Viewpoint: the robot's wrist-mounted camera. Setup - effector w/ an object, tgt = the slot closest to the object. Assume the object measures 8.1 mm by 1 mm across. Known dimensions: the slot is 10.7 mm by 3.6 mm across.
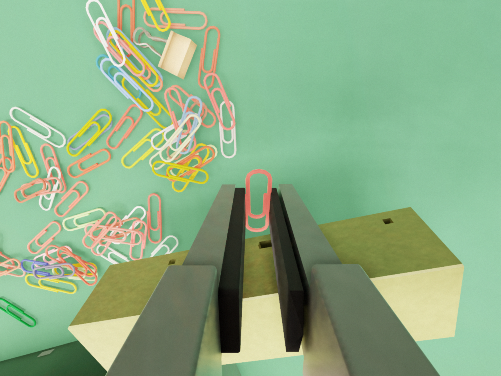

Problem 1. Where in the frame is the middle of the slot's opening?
[273, 242]
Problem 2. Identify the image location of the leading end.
[256, 231]
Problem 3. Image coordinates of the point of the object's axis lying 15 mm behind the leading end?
[257, 201]
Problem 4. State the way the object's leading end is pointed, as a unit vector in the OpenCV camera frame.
[0.01, 0.70, 0.71]
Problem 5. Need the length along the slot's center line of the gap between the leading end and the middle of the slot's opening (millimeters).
6.1
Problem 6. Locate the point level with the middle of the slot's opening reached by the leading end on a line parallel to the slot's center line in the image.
[261, 245]
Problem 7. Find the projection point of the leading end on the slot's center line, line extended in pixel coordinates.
[269, 228]
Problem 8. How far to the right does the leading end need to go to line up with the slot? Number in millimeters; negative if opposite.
4.3
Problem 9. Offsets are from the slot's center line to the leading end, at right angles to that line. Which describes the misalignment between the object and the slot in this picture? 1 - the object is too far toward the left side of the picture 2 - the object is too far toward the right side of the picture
1
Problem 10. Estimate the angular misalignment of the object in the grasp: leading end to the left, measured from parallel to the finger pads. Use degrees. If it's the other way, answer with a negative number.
-0.4
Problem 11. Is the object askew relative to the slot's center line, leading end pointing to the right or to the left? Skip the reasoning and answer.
left
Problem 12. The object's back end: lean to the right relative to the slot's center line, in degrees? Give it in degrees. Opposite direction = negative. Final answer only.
11.3
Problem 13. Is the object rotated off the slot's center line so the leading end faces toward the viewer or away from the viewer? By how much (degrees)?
19.5° away
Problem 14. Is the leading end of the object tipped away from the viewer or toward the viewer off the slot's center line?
away
